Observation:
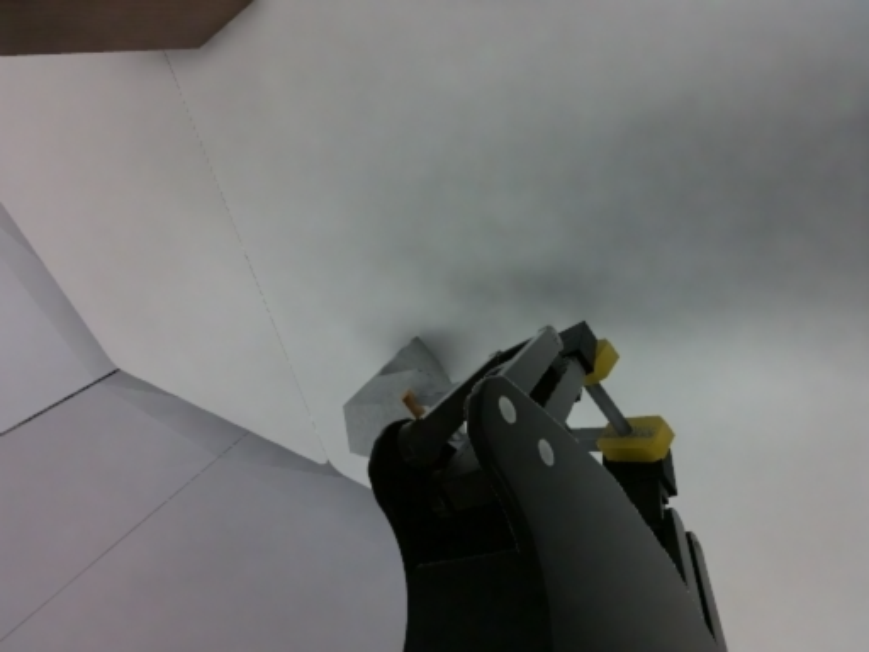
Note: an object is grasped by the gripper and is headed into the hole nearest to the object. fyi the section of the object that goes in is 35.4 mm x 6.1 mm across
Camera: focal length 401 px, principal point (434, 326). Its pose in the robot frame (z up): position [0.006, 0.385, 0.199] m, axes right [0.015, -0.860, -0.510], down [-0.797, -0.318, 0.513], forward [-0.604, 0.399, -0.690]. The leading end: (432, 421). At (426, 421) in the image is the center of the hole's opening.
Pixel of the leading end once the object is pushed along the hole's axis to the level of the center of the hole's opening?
(429, 421)
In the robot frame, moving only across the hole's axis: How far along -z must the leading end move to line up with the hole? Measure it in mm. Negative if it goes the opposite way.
-1.6
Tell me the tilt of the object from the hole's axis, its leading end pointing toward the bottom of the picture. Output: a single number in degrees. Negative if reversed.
3.5
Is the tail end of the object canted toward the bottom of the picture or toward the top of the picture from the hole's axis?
up
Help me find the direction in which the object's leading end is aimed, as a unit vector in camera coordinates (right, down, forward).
[-0.48, 0.25, 0.84]
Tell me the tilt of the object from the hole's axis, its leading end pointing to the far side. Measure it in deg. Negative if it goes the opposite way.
2.3
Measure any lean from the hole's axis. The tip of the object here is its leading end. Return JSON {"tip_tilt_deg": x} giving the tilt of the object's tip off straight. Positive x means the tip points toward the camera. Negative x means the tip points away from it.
{"tip_tilt_deg": -2.3}
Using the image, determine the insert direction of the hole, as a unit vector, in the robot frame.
[-0.66, 0.72, -0.22]
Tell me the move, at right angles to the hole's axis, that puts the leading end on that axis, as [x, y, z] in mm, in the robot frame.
[0.6, 1.1, 1.6]
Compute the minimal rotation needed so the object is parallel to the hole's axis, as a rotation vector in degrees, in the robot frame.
[0, -1, -4]
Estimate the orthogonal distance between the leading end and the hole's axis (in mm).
2.1 mm
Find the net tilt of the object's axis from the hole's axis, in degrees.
4.2 deg
